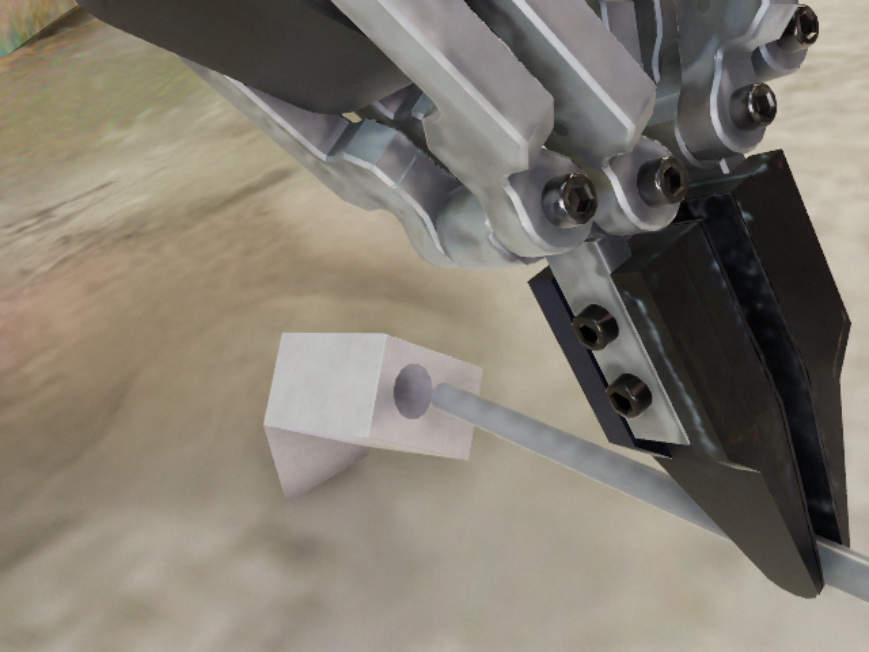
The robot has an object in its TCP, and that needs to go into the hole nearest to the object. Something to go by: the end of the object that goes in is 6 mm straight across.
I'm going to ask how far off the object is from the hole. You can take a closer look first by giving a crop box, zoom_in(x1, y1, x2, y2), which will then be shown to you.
zoom_in(330, 250, 570, 490)
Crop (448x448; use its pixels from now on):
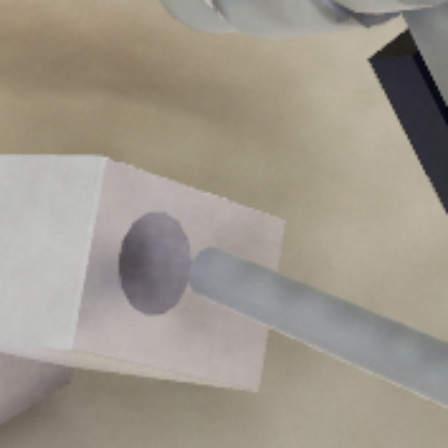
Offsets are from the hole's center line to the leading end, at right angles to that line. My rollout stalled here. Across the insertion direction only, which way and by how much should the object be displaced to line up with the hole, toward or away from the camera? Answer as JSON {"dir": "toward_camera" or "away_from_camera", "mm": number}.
{"dir": "toward_camera", "mm": 5.2}
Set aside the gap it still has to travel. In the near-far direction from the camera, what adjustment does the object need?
Move it nearer the camera.
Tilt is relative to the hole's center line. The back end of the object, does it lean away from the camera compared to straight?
No
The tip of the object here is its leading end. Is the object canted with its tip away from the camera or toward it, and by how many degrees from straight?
Tip away from the camera, 5.8°
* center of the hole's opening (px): (155, 263)
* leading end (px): (201, 268)
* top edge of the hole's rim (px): (159, 210)
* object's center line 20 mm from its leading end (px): (324, 321)
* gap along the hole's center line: 2.3 mm
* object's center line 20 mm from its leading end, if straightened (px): (342, 278)
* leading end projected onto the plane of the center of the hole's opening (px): (186, 267)
